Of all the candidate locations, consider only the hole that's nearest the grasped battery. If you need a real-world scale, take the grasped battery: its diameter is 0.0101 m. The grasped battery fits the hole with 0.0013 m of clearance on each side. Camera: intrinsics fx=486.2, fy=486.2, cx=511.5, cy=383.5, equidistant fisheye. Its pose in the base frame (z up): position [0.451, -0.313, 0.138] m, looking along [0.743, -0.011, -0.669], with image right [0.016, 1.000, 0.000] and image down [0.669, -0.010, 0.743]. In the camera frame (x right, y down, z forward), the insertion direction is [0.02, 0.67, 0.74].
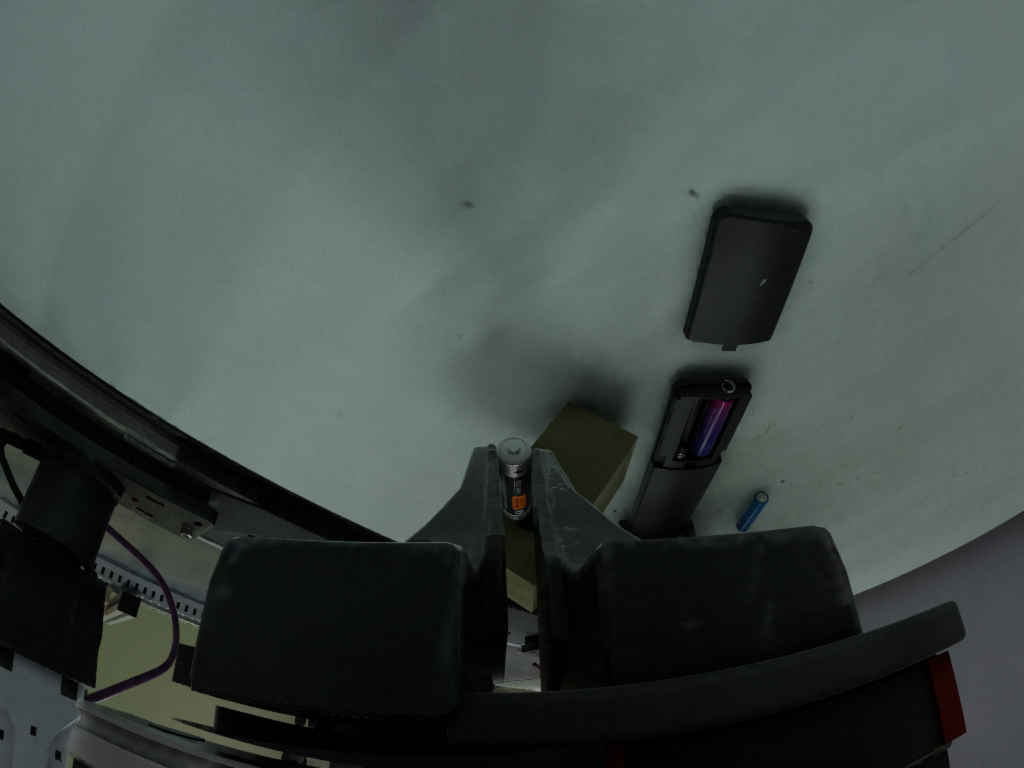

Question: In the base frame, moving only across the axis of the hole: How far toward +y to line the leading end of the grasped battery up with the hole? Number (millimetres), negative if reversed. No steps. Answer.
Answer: 5

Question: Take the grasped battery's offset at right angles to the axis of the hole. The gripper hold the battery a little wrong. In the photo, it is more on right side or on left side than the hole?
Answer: Left side

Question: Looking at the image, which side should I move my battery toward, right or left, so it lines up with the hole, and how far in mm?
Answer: Right, 5 mm

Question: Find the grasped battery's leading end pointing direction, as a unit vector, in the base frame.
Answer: [1.00, 0.01, -0.07]
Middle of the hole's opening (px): (530, 515)

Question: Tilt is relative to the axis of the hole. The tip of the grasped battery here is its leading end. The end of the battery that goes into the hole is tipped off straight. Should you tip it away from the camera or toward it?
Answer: toward

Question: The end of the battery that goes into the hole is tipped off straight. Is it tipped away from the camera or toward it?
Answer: away
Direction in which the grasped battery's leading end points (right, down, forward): [0.03, 0.61, 0.79]
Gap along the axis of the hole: 7 mm

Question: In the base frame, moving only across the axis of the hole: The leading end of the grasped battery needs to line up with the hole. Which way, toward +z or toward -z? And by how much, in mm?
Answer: 0 mm
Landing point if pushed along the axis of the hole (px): (516, 516)

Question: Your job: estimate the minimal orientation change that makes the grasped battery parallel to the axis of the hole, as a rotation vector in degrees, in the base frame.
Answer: [0, -4, -1]
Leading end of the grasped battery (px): (516, 508)
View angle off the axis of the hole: 26°
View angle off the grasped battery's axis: 23°
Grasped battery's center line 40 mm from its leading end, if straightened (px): (515, 445)
